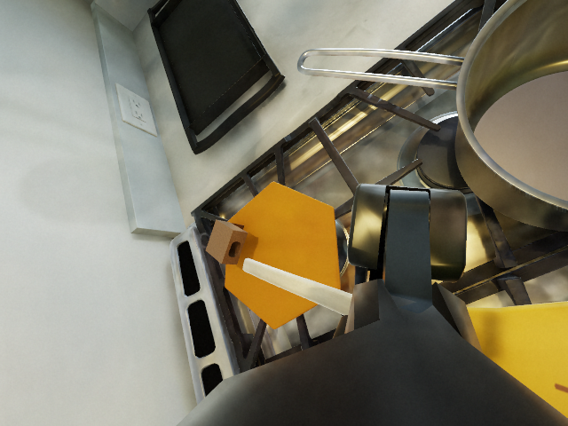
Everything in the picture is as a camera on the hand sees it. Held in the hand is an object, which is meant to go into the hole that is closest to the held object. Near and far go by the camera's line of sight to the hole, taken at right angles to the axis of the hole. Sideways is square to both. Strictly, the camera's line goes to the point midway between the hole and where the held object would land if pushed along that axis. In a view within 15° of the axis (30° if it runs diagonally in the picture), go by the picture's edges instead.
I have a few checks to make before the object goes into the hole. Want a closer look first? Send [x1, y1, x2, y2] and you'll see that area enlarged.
[200, 220, 300, 320]
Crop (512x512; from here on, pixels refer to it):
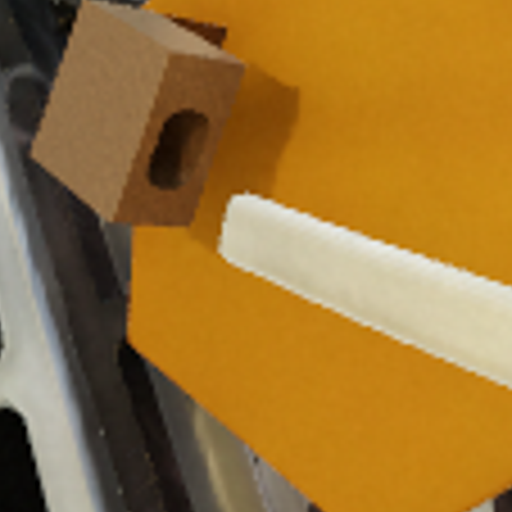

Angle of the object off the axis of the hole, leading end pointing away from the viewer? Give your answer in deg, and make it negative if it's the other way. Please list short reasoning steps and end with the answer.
If it were straight, the object would be seen about 43° from end-on
It's seen about 33° from end-on
Its tail end leans 43 - 33 = 10° toward the viewer, so its leading end points away from the viewer
So: 10

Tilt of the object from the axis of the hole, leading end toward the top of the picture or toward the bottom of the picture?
Down

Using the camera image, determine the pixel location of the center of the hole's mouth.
x=178, y=149

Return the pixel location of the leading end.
x=233, y=225

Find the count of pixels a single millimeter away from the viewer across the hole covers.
3.3

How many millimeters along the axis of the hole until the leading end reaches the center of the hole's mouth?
27.5 mm

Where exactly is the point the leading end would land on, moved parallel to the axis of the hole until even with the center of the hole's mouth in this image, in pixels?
x=170, y=178

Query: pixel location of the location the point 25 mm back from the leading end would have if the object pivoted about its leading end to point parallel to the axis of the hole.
x=299, y=273
